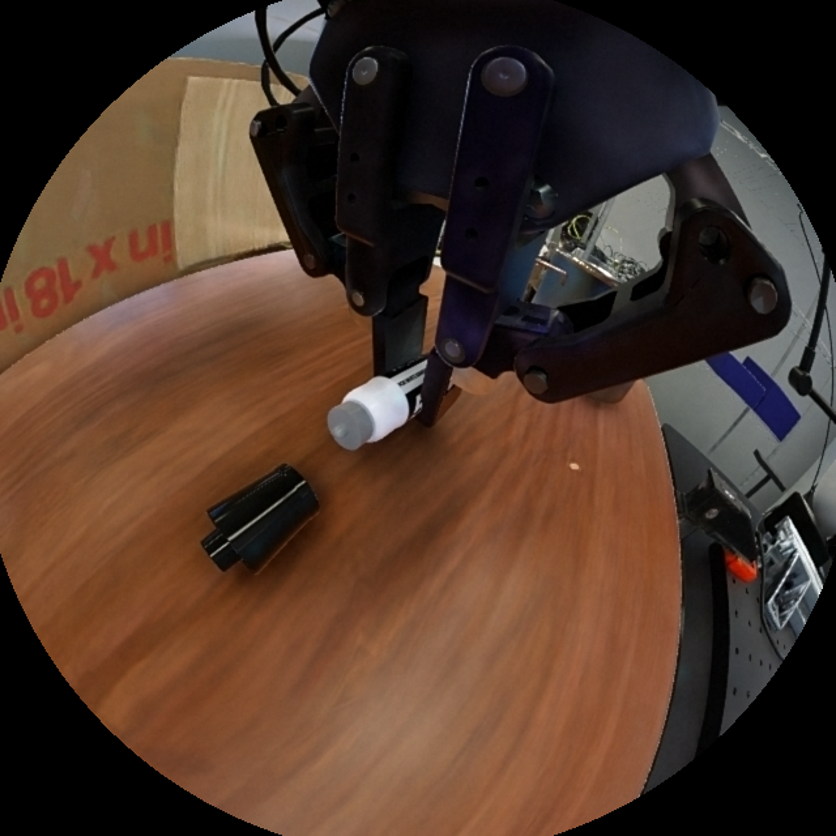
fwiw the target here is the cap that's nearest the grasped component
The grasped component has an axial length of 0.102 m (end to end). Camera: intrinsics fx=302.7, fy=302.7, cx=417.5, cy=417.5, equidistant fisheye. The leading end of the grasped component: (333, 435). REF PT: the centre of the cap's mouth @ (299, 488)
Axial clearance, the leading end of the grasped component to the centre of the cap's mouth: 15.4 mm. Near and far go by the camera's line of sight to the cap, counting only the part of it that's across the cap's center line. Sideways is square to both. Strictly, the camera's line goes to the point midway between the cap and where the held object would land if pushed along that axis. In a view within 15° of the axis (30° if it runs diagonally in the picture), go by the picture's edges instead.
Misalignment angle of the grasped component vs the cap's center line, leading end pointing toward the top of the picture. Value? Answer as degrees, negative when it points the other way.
2
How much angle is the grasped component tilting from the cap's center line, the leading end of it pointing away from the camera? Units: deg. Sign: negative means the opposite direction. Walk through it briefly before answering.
Leading end at (333, 435)
30 mm back along its center line: (398, 395)
If it were straight, that would be at (400, 390)
The difference has a component of 4.3 px further from the camera
At about 2.11 px/mm, that's 4.3 / 2.11 = 2.0 mm
Its back end leans asin(2.0 / 30) = 4° that way, so its leading end points nearer to the camera
=> -4
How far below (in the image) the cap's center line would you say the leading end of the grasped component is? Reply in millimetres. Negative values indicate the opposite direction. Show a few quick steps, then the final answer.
Leading end at (333, 435), cap at (299, 488)
Gap along the axis ≈ 15.4 mm
Pushed straight in, it lands at (289, 467)
Its miss has a component of 23.0 px toward the top of the picture
Scale that way ≈ 4.09 px/mm
Offset = 23.0 / 4.09 = 5.6 mm
=> -5.6
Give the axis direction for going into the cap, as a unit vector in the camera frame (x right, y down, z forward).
[-0.55, 0.46, -0.70]
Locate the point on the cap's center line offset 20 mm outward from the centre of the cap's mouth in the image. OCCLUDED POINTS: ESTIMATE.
(352, 447)
